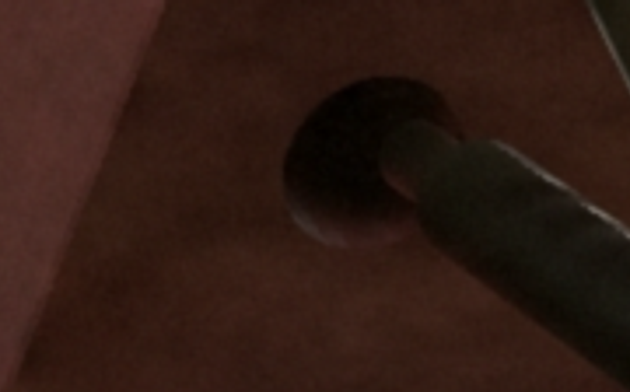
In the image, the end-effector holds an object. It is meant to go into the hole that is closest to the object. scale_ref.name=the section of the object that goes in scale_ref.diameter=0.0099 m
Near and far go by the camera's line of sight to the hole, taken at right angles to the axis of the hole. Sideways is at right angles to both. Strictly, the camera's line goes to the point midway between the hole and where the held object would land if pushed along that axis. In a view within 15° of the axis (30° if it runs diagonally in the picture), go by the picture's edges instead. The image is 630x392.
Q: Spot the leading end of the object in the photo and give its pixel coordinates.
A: (413, 155)

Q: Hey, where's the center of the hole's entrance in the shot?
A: (374, 163)

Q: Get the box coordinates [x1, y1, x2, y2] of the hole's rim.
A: [281, 76, 465, 249]

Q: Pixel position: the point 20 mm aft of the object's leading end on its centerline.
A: (508, 223)

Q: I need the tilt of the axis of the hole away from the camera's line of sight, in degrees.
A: 35 degrees

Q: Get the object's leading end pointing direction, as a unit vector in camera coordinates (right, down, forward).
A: [-0.38, -0.32, 0.87]

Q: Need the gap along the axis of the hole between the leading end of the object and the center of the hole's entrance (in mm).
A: 6.0 mm

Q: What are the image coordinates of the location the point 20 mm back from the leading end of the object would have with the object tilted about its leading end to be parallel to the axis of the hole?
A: (500, 272)

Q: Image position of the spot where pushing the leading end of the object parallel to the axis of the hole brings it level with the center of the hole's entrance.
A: (387, 121)

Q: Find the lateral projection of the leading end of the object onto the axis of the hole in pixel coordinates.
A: (399, 197)

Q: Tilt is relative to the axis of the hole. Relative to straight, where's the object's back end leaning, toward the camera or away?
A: It's leaning toward the camera.

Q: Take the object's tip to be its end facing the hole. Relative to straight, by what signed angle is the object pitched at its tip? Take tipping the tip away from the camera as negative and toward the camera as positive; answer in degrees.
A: -9°

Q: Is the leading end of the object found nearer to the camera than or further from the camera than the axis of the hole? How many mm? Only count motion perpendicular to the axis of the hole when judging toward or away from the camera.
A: Nearer, 2.5 mm

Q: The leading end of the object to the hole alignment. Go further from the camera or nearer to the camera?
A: Further

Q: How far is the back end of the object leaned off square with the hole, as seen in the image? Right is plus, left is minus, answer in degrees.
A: 8°
